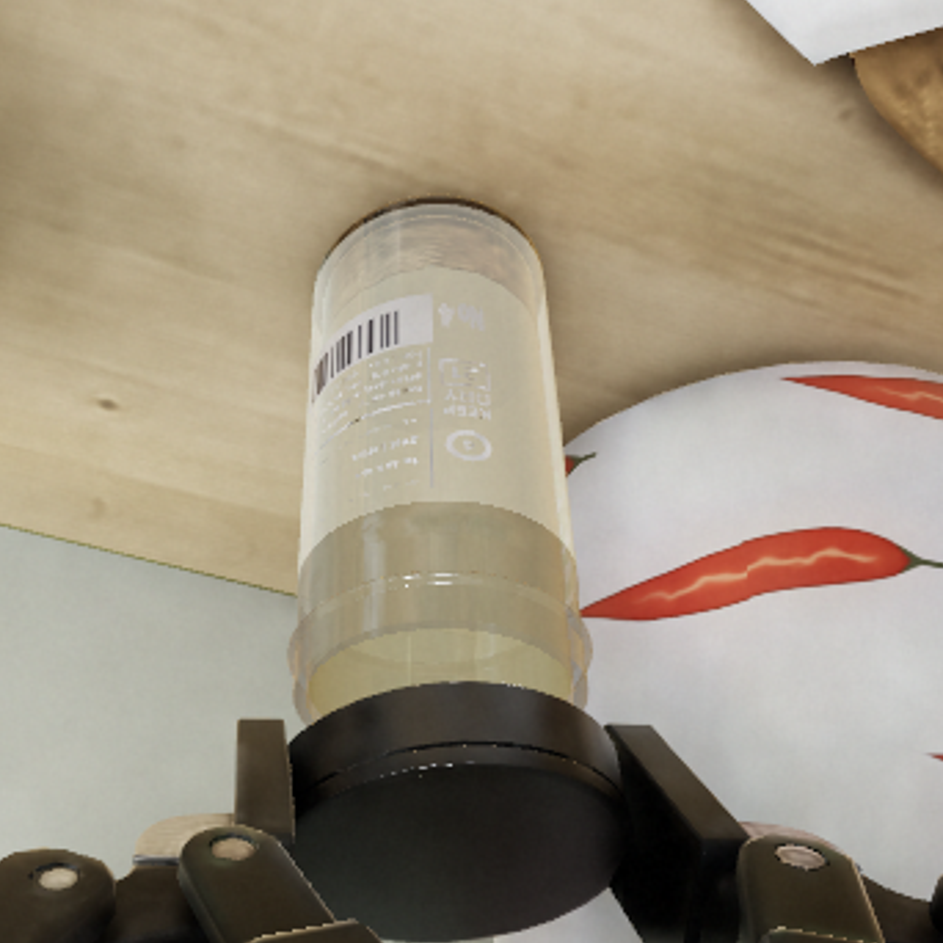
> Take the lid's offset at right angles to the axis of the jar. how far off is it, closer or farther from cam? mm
closer, 3.4 mm

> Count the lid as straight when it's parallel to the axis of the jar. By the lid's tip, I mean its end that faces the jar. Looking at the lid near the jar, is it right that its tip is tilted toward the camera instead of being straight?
No

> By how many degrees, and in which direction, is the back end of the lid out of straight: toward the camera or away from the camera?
7°, toward the camera

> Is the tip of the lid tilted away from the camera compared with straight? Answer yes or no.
yes

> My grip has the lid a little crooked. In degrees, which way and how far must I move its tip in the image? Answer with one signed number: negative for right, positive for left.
-5°

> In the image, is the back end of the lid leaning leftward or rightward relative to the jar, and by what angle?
Rightward, 5°
